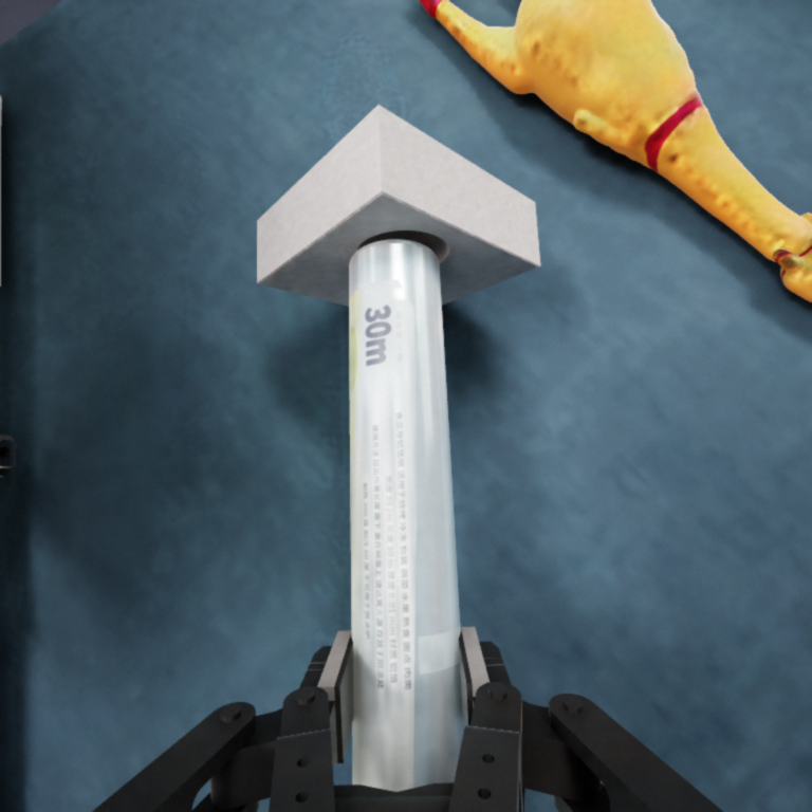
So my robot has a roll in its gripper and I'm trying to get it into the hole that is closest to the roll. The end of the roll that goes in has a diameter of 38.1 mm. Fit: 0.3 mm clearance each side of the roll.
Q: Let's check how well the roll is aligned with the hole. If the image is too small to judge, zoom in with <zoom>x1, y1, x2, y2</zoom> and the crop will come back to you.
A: <zoom>190, 120, 640, 570</zoom>
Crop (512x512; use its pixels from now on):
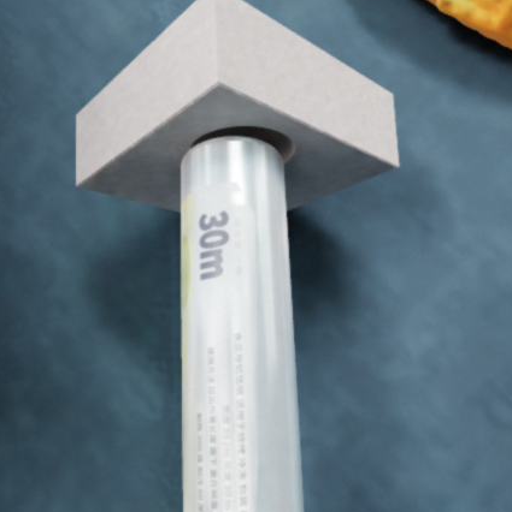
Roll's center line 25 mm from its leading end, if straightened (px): (234, 226)
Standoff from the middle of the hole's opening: 2 mm
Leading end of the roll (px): (232, 161)
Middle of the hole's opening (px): (241, 153)
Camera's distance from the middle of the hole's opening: 20.8 cm
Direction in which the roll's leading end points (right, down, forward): [-0.04, -0.97, 0.23]
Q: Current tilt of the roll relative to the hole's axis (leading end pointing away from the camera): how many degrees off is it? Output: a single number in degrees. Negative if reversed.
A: 5
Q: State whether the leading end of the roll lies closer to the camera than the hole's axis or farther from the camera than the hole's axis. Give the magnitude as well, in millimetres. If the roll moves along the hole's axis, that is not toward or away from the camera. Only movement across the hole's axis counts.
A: 3 mm farther
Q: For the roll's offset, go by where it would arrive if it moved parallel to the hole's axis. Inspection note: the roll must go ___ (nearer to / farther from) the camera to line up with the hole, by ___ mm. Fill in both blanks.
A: Nearer to, 3 mm
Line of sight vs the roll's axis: 60 deg
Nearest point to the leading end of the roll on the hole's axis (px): (241, 157)
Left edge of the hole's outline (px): (188, 155)
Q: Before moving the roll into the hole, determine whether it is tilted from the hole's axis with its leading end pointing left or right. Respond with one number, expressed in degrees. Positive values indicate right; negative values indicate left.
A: 0
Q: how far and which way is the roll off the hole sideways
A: 4 mm left
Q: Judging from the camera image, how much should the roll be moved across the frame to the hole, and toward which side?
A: 4 mm toward the right
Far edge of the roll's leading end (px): (233, 185)
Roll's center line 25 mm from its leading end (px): (234, 224)
